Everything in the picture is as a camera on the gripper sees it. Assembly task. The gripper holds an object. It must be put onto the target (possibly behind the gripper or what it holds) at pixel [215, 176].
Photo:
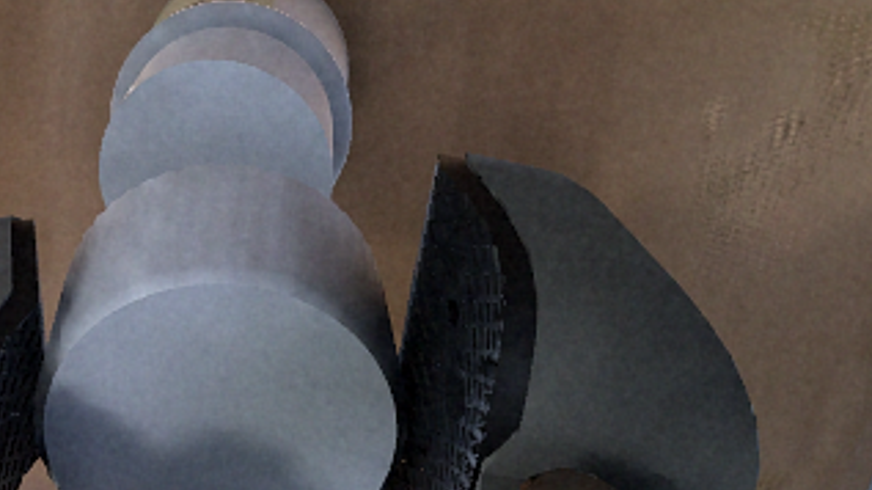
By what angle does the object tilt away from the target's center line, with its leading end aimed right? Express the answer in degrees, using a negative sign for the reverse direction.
-5

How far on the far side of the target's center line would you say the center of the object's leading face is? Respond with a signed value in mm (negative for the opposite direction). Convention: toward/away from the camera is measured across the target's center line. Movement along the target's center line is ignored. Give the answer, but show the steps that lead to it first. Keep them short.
Leading end at [224, 310], target at [215, 176]
Gap along the axis ≈ 29.7 mm
Pushed straight on, it lands at [242, 221]
Its miss has a component of 37.1 px farther from the camera
Scale that way ≈ 6.89 px/mm
Offset = 37.1 / 6.89 = 5.4 mm
Answer: +5.4

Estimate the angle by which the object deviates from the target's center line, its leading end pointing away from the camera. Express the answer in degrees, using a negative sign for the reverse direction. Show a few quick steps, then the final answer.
If it were straight, the object would be seen about 25° from end-on
It's seen about 31° from end-on
Its tail end leans 31 - 25 = 6° farther from the camera, so its leading end points closer to the camera
Answer: -6

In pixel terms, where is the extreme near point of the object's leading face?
[262, 167]

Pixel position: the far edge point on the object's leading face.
[190, 436]

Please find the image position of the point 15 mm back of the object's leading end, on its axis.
[221, 384]

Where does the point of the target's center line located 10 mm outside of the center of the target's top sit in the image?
[208, 200]

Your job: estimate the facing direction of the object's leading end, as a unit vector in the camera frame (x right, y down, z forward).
[0.01, -0.48, 0.88]

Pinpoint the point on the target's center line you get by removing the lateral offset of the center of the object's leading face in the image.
[191, 257]
